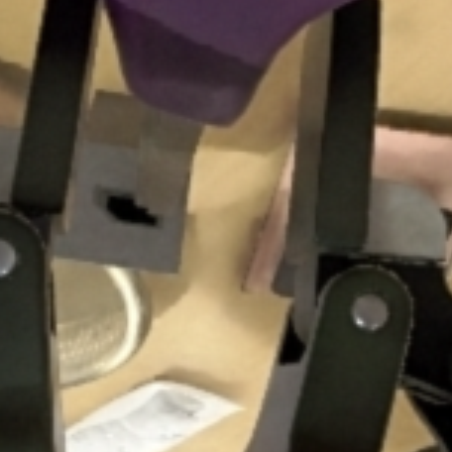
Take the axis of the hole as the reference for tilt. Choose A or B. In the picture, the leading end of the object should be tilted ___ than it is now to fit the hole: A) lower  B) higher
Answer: B
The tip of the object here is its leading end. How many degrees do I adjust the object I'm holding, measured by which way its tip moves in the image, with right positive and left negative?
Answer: 4°
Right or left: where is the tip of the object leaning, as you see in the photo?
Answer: left
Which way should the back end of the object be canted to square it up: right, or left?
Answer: It should be canted left.
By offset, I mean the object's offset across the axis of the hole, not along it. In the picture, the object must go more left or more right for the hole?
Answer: More left
